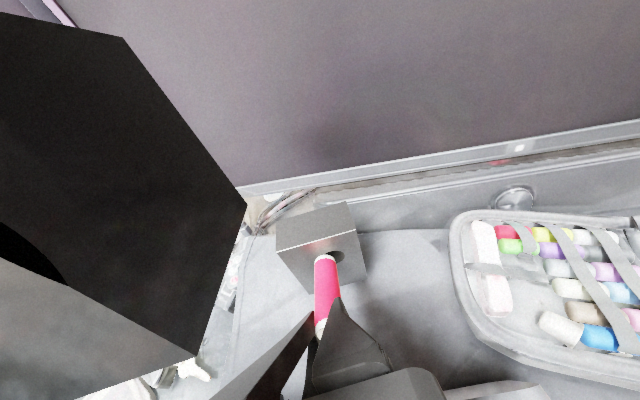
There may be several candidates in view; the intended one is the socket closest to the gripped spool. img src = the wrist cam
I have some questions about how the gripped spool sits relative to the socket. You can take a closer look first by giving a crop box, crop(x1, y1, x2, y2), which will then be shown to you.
crop(280, 230, 390, 340)
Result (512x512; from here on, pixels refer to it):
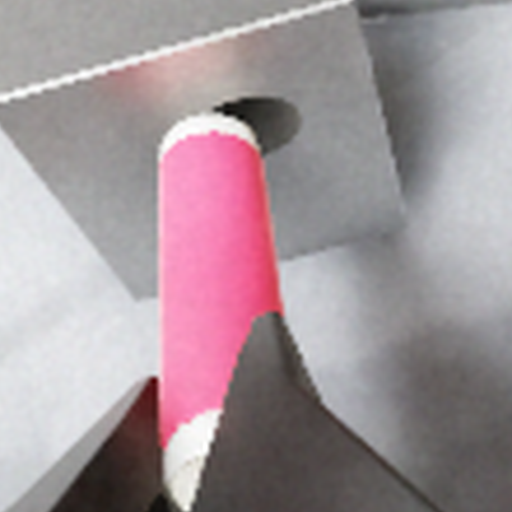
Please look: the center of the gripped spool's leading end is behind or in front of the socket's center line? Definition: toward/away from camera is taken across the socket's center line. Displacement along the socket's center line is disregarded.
in front
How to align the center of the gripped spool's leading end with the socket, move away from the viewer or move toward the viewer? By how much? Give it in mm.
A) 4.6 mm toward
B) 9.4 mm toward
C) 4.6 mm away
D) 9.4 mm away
C
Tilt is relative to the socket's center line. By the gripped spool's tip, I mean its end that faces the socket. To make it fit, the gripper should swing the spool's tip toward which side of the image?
Left
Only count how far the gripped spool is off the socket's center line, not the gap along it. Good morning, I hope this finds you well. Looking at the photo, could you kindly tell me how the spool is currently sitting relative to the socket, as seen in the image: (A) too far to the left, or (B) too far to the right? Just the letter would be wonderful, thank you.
A
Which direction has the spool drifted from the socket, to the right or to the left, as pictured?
It has drifted to the left.
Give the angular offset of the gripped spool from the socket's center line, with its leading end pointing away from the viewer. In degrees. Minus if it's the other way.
17
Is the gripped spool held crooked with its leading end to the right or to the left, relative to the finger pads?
right
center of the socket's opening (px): (245, 130)
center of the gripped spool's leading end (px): (209, 150)
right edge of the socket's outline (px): (302, 118)
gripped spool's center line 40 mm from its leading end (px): (225, 357)
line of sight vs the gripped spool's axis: 43°
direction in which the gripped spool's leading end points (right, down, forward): [-0.03, -0.45, 0.89]
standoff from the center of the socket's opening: 5.1 mm
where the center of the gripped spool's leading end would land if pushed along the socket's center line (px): (204, 124)
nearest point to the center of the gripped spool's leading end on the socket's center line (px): (251, 155)
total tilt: 17°
